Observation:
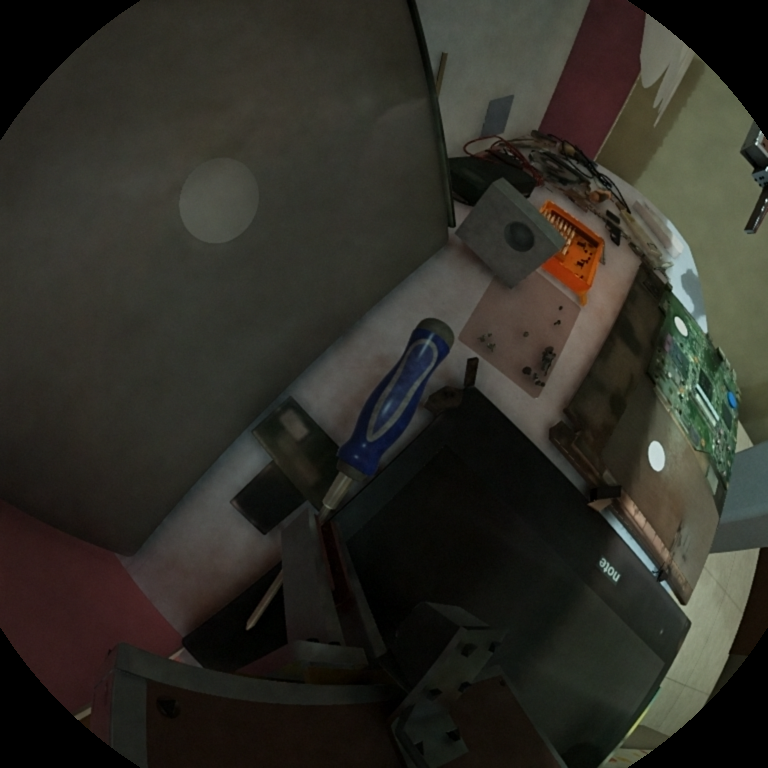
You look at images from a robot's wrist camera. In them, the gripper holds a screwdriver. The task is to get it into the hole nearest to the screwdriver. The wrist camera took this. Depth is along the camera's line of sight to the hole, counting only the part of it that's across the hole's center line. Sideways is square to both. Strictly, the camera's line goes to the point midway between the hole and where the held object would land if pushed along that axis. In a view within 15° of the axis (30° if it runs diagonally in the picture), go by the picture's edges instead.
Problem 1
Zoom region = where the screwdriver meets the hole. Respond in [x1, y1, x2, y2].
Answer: [240, 170, 560, 490]
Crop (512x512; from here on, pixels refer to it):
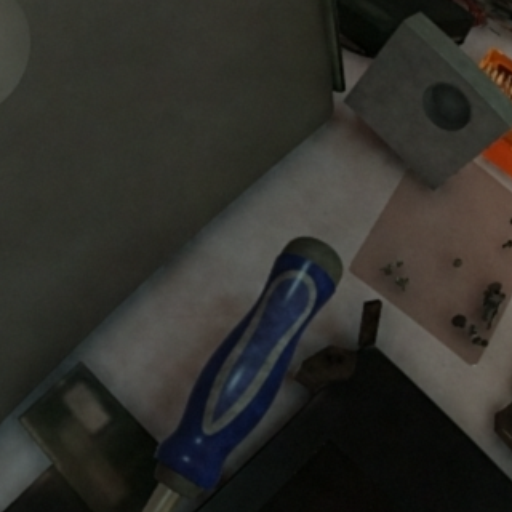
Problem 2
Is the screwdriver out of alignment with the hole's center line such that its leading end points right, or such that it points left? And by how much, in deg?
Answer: Left, 12°
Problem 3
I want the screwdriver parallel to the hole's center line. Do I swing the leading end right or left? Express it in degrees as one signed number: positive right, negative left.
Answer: 12
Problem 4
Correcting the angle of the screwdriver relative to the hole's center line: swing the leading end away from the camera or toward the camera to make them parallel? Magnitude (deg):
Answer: Away, 6°
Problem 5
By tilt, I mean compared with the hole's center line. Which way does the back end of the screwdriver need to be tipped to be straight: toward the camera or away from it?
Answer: The back end needs to be tipped toward the camera.
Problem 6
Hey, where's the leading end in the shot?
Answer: (321, 249)
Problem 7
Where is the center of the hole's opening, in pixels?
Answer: (446, 106)
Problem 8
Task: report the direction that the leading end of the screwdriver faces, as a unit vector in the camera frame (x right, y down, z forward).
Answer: [0.52, -0.81, 0.26]
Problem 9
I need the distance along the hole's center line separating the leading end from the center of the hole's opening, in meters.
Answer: 0.1229 m
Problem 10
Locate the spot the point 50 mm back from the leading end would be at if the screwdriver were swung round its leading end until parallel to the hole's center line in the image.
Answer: (226, 345)
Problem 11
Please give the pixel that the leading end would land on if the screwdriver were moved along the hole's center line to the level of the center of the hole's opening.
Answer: (454, 114)
